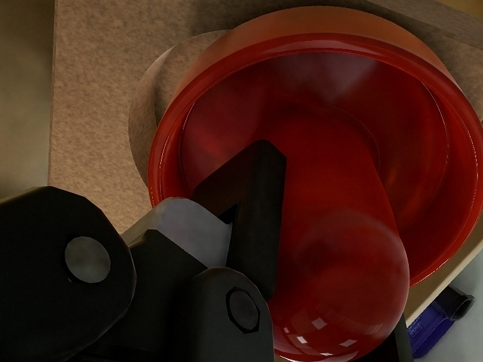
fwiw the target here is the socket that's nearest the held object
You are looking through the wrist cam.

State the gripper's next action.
Tilt the held object's tail end 8 degrees left, pivoting on its leading end. Move the held object 17 mm left and 15 mm away from the camera. Then guide it straight in.
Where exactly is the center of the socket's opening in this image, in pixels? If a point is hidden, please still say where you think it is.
[245, 156]
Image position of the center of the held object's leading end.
[308, 155]
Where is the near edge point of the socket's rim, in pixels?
[281, 36]
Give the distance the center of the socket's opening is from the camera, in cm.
13.8 cm
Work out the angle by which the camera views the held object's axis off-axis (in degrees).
31 degrees
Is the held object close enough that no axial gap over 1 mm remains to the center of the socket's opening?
No
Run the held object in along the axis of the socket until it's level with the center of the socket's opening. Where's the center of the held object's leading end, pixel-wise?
[313, 132]
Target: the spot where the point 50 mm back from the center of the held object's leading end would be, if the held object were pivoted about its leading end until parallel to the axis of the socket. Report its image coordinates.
[274, 301]
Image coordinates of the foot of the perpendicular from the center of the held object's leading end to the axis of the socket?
[234, 179]
